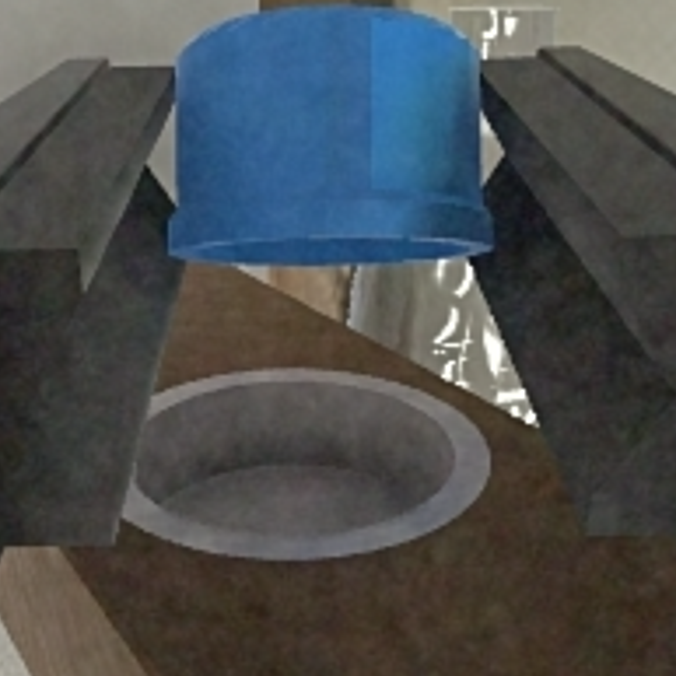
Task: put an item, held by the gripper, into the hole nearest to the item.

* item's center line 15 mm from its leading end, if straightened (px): x=330, y=104
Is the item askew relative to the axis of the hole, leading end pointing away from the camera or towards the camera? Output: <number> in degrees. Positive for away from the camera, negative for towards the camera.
-21.8
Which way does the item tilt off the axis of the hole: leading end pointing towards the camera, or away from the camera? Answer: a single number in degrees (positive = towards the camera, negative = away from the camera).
21.8
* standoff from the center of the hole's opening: 24 mm
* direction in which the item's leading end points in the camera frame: [0.01, 1.00, -0.03]
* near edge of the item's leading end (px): x=332, y=236
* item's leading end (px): x=329, y=253
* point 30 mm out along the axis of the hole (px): x=288, y=189
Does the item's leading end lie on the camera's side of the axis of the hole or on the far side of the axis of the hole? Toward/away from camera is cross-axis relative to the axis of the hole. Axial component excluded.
camera's side
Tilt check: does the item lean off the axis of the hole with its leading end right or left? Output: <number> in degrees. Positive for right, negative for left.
0.6
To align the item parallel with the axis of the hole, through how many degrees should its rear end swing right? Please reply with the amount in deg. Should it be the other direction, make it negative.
0.6
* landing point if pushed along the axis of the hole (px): x=328, y=464
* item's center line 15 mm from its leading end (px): x=327, y=107
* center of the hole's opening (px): x=290, y=446
